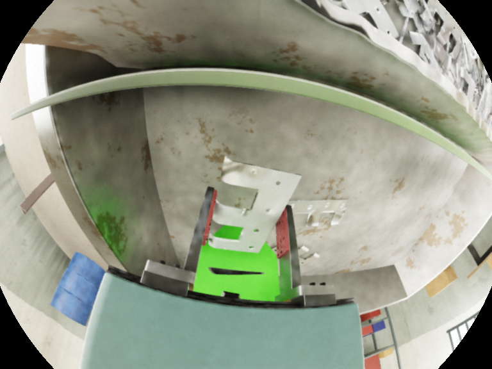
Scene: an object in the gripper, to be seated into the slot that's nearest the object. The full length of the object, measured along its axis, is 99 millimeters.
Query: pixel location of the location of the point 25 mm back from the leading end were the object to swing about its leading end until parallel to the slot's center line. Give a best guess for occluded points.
(235, 234)
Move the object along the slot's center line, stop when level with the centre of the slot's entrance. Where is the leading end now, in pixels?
(232, 261)
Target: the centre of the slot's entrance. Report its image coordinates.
(236, 273)
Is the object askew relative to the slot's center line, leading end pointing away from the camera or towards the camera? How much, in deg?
1.8 deg away
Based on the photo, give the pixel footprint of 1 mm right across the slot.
1.0
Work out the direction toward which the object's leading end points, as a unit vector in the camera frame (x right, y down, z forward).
[-0.25, 0.76, 0.60]
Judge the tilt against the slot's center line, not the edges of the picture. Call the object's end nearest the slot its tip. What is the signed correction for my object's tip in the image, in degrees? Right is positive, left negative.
7.7°
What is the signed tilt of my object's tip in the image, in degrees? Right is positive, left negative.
-7.7°
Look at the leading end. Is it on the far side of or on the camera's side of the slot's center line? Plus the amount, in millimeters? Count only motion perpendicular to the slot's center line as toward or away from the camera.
13.5 mm to the far side
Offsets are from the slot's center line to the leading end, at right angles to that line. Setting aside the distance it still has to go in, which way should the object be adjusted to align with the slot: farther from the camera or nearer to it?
Nearer
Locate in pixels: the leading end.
(233, 249)
